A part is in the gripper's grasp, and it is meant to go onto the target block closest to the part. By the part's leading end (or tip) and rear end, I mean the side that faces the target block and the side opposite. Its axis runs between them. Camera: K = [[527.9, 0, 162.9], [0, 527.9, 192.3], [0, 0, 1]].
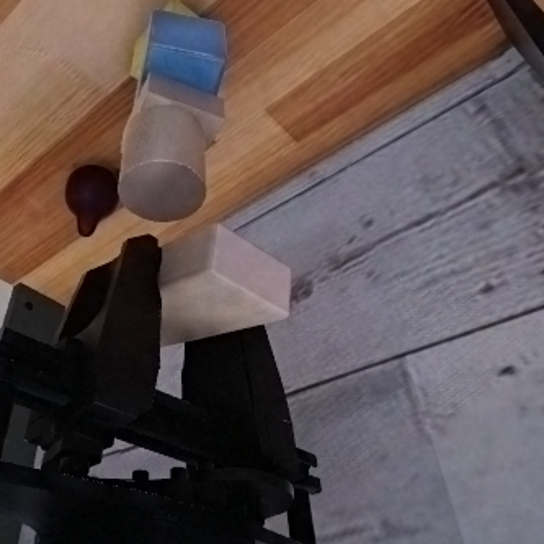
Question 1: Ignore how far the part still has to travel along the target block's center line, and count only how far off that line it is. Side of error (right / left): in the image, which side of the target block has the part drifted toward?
Right
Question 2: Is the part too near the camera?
No
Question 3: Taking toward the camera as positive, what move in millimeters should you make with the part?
5.5 mm
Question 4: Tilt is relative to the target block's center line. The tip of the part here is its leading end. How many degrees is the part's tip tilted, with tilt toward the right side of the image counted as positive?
8°
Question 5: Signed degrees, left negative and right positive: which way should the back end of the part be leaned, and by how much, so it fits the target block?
+8°
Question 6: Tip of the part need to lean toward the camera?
No
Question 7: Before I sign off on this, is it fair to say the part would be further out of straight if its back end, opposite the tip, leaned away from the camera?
Yes
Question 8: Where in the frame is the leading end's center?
(180, 271)
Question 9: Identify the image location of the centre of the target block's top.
(162, 193)
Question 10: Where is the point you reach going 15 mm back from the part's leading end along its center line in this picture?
(172, 319)
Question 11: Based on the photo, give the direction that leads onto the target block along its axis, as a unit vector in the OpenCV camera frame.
[0.04, -0.70, 0.71]
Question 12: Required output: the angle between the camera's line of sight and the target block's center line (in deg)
45 deg
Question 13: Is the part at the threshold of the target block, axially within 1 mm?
no
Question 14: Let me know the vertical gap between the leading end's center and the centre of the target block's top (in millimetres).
27.5 mm
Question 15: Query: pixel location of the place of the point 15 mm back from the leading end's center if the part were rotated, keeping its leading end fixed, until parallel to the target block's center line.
(180, 315)
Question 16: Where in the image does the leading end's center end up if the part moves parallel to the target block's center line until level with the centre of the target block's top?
(181, 206)
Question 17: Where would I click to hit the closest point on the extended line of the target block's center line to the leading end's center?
(158, 259)
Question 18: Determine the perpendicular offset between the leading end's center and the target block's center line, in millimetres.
8.7 mm
